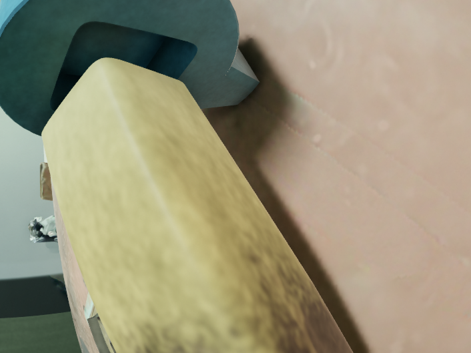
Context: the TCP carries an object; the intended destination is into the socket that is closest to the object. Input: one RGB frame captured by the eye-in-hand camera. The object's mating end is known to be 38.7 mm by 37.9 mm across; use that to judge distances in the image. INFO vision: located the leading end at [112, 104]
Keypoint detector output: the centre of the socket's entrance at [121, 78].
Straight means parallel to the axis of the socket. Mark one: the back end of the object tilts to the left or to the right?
right

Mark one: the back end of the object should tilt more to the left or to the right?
left

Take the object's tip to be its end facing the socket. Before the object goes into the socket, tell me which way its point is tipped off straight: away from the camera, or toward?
Toward

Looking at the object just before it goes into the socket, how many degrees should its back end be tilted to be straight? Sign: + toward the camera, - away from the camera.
+2°

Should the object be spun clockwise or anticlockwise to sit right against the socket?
anticlockwise

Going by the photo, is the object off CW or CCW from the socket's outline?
It's off 16° CW.

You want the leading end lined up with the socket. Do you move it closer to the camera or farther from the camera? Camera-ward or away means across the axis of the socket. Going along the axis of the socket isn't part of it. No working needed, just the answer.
closer

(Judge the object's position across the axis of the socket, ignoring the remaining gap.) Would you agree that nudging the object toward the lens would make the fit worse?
No

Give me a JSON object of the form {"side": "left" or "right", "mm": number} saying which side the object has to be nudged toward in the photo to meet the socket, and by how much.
{"side": "right", "mm": 4.8}

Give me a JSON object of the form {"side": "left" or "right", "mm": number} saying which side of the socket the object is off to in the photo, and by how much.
{"side": "left", "mm": 4.8}
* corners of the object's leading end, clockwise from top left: [98, 49], [184, 79], [122, 139], [37, 131]
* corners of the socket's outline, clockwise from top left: [80, 17], [203, 45], [148, 117], [46, 112]
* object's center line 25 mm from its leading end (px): [142, 173]
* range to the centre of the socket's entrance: 9.2 cm
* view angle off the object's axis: 57°
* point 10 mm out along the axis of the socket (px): [128, 104]
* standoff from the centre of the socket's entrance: 4.8 mm
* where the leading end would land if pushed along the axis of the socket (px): [109, 92]
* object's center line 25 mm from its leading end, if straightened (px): [131, 176]
